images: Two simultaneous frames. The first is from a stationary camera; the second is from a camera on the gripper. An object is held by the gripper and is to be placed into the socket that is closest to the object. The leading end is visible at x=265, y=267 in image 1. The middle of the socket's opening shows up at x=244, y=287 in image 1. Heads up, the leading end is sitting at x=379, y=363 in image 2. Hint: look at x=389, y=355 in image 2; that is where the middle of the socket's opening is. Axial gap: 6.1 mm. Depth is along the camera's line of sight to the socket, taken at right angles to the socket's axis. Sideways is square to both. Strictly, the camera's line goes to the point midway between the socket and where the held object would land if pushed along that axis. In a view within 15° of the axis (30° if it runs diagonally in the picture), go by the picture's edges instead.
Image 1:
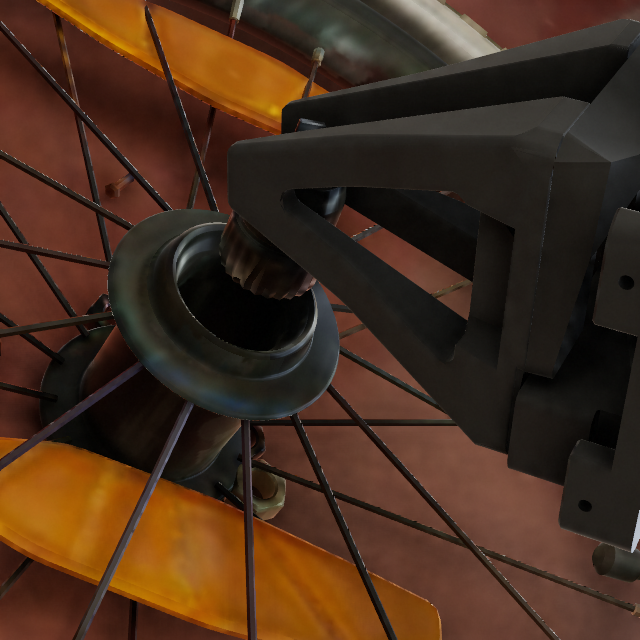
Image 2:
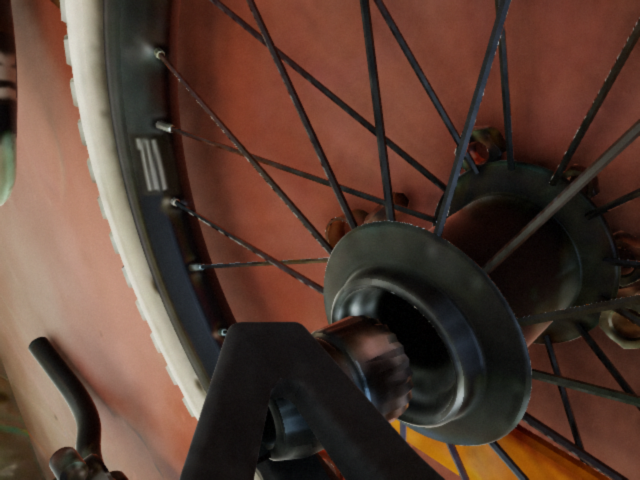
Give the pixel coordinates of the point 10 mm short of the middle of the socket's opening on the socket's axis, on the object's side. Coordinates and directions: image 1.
x=263, y=262
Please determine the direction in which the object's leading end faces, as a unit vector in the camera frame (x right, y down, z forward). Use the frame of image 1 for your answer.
[-0.32, 0.69, 0.65]
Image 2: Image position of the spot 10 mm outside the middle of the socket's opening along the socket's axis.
x=361, y=378
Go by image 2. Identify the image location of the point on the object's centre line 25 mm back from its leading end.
x=284, y=405
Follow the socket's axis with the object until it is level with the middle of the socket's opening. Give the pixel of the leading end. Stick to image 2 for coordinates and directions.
x=396, y=350
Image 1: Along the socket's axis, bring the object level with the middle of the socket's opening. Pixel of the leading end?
x=254, y=282
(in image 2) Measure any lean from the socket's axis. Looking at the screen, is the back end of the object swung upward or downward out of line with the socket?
upward
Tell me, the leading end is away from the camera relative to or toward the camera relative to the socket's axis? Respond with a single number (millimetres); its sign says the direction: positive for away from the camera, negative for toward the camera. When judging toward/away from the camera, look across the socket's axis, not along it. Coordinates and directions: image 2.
-3.3
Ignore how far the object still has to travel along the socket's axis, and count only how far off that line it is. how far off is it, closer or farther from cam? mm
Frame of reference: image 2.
closer, 3.3 mm
